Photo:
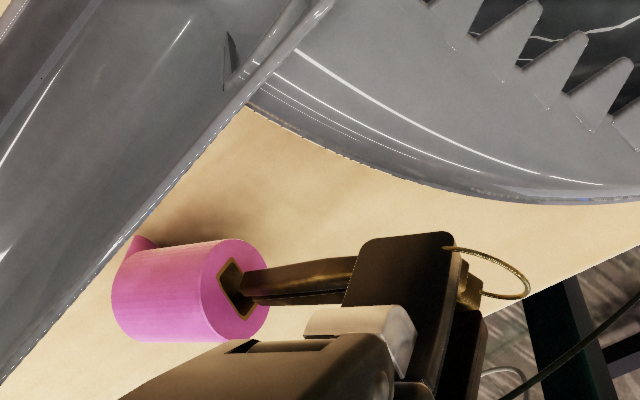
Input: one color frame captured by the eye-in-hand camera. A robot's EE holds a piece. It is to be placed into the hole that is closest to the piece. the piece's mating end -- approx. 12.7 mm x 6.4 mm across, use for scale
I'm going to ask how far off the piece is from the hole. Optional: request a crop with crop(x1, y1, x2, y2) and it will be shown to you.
crop(150, 130, 390, 370)
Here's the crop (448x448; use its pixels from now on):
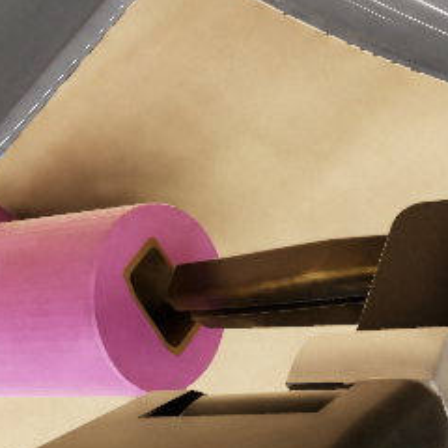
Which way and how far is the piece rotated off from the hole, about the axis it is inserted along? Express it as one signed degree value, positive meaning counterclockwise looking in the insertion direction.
+19°
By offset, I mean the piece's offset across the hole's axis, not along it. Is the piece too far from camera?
Yes
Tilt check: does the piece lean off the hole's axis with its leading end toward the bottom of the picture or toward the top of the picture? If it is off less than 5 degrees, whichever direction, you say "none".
none
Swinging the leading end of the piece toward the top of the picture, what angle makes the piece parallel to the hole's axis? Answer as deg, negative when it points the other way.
-1
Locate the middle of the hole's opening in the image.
(164, 298)
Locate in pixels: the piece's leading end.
(185, 295)
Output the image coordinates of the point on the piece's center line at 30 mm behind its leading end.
(348, 287)
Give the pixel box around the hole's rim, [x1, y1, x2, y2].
[129, 246, 198, 347]
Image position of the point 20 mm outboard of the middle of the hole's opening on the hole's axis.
(268, 290)
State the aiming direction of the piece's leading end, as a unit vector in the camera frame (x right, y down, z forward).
[-0.79, 0.12, 0.60]
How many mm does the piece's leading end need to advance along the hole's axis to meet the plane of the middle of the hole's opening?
2 mm
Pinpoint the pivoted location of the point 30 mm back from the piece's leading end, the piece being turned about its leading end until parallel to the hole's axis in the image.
(349, 284)
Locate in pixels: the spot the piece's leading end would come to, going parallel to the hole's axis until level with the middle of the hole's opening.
(175, 296)
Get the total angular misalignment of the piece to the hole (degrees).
1 degree
